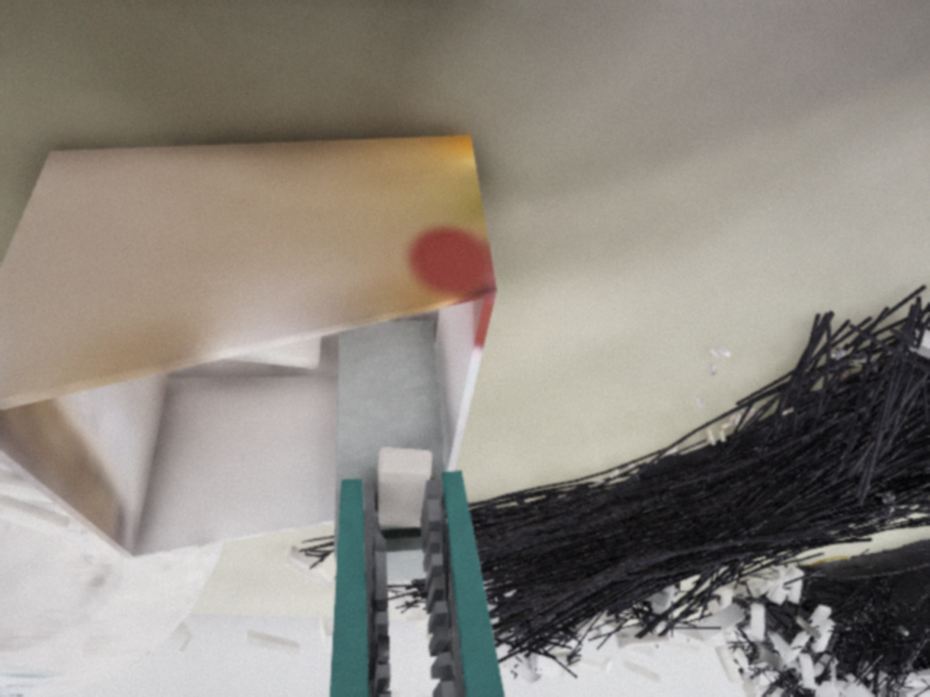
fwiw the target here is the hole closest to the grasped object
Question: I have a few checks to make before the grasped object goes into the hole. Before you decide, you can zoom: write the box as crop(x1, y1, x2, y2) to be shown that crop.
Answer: crop(310, 420, 460, 570)
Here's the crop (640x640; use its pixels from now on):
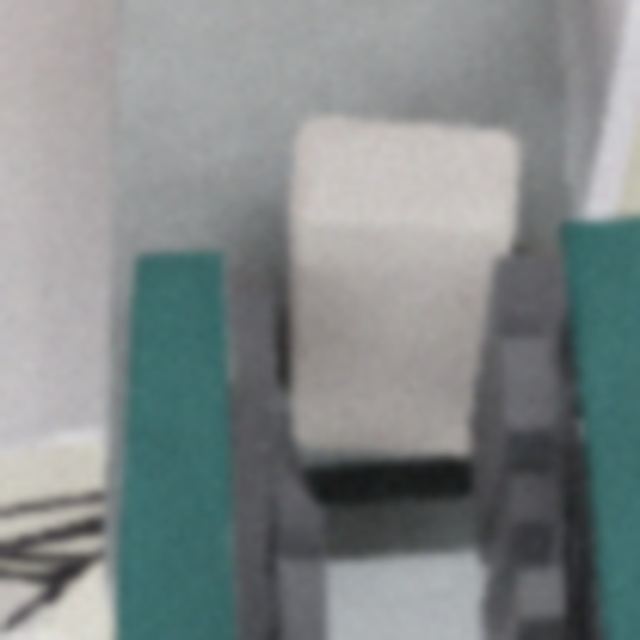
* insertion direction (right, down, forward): [-0.10, 0.56, 0.82]
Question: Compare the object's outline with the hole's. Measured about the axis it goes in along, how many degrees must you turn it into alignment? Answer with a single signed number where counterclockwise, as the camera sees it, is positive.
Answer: +6.9 degrees
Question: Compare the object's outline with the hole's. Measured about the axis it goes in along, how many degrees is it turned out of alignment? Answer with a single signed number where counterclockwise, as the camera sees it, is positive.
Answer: -6.9 degrees
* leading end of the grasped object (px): (389, 407)
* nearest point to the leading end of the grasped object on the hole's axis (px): (388, 435)
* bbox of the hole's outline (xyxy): [281, 371, 497, 508]
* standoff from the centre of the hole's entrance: 0.7 mm
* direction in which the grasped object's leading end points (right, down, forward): [-0.11, 0.57, 0.82]
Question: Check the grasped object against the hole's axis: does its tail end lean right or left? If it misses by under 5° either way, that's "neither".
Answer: neither
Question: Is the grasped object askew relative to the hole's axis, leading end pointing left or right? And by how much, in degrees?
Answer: 1.0° left
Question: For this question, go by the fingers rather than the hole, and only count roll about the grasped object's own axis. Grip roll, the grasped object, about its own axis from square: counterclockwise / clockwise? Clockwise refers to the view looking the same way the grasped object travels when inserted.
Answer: clockwise
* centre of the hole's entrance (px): (388, 439)
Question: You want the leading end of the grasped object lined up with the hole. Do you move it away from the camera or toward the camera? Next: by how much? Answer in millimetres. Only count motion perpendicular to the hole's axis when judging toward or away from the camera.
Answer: 1.6 mm toward
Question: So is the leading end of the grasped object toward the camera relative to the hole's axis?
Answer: no
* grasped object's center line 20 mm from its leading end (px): (400, 272)
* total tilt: 1.2°
